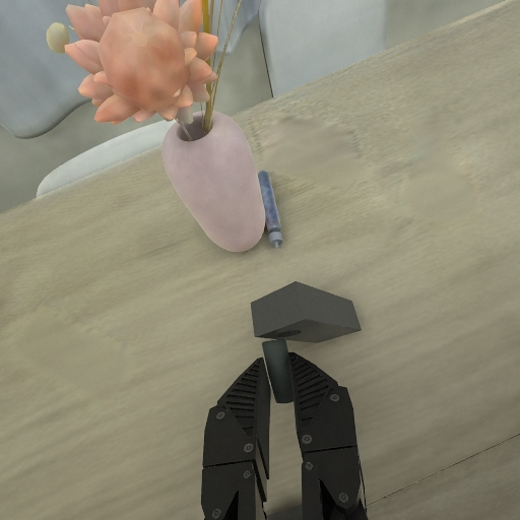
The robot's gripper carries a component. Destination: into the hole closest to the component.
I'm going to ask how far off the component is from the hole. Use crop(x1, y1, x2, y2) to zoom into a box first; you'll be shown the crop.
crop(200, 310, 320, 430)
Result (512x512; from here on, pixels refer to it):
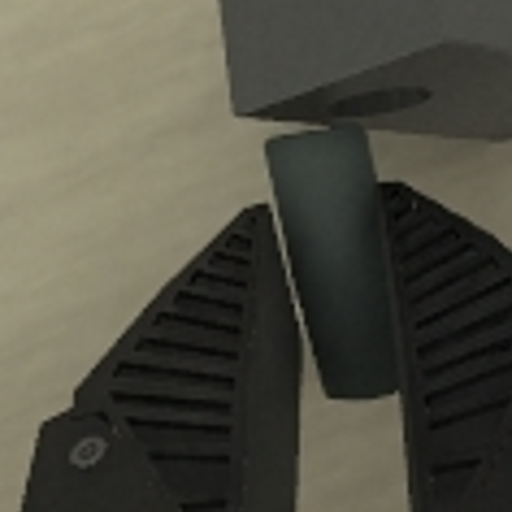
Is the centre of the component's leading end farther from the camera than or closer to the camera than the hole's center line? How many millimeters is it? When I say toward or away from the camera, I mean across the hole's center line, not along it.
Unclear from this view: somewhere between 9 mm closer and 6 mm farther. A closer look or another angle would help.
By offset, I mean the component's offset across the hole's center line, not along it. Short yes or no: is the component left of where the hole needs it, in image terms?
Yes
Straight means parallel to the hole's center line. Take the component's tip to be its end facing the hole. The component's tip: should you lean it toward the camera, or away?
away
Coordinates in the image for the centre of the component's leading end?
(313, 129)
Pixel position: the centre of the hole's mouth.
(378, 103)
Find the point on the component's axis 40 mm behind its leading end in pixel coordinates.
(357, 381)
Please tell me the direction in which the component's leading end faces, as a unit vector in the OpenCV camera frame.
[-0.17, -0.94, 0.30]
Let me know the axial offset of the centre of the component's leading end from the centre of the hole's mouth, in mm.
3 mm
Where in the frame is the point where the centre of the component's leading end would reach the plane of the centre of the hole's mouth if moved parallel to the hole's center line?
(310, 111)
